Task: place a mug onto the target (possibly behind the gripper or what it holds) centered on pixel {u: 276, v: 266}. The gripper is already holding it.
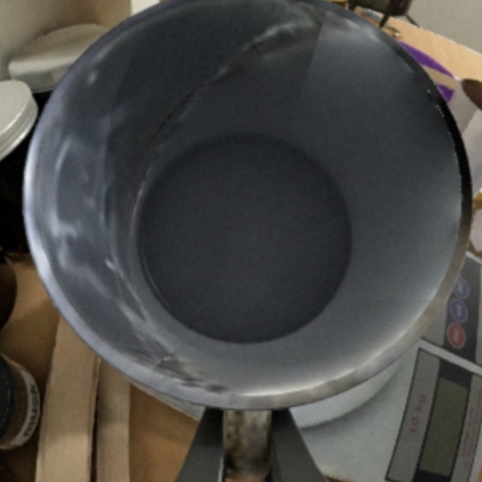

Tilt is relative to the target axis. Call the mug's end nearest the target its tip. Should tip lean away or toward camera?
toward

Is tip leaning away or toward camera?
away

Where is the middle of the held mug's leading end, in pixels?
(244, 234)

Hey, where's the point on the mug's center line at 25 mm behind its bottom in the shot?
(245, 221)

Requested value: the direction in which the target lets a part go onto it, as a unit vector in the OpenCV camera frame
[-0.04, 0.48, 0.88]

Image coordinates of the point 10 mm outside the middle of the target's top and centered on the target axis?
(278, 256)

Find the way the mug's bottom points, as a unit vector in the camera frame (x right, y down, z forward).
[-0.01, 0.11, 0.99]

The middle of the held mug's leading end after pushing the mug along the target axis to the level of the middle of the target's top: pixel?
(242, 265)
